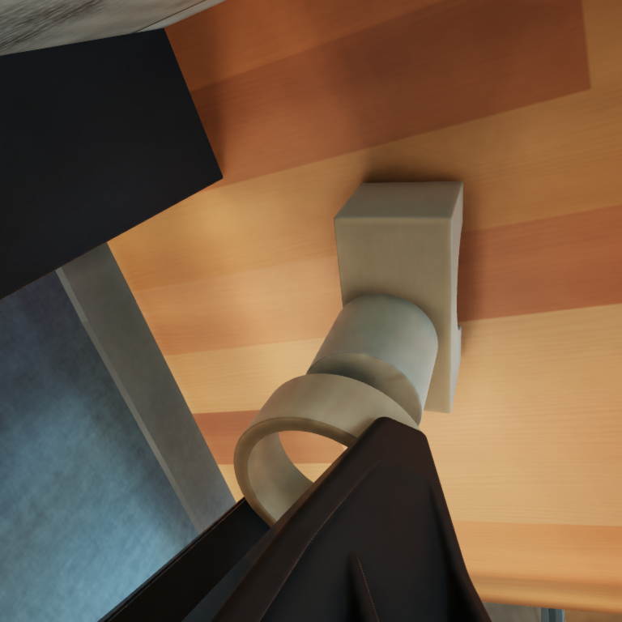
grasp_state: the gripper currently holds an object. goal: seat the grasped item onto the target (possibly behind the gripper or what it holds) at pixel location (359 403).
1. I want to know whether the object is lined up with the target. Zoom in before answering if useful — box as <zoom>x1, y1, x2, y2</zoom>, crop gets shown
<zoom>210, 270, 460, 520</zoom>
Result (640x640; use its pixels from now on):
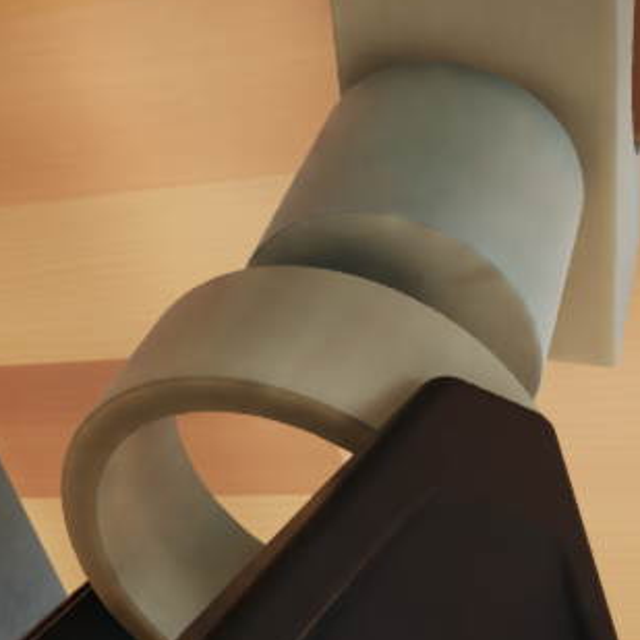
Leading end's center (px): [342, 452]
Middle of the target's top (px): [383, 343]
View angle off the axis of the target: 42 degrees
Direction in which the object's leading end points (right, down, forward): [0.39, -0.48, 0.79]

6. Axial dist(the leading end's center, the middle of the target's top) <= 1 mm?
No
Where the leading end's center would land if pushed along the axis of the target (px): [368, 386]

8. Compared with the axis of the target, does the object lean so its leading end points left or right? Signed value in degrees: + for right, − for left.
5

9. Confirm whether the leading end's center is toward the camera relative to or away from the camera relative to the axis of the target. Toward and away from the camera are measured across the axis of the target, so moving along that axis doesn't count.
Away

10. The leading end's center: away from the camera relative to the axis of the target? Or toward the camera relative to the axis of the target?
Away
